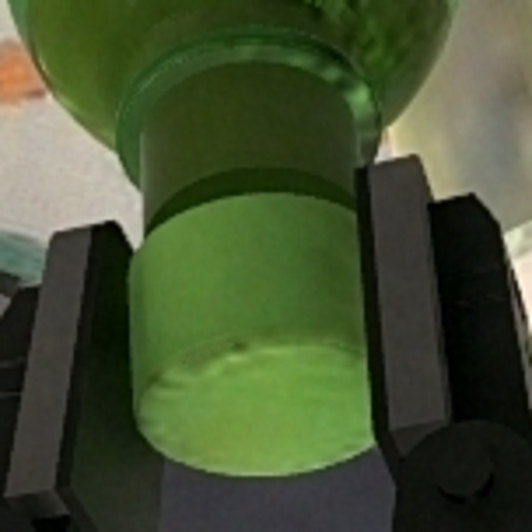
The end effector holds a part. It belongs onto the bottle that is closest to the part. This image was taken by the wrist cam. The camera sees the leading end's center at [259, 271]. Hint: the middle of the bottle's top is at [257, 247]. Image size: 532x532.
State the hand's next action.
Swing the part's back end 6 degrees towards the camera, pivoting on its leading end. Then slide it straight on.
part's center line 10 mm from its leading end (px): [266, 349]
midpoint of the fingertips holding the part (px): [259, 290]
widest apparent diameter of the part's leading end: 263 px
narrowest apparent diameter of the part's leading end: 149 px
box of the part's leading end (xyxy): [127, 191, 390, 342]
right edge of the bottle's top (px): [374, 238]
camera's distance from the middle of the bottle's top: 18.0 cm
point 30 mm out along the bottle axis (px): [276, 475]
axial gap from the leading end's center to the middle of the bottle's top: 3.7 mm
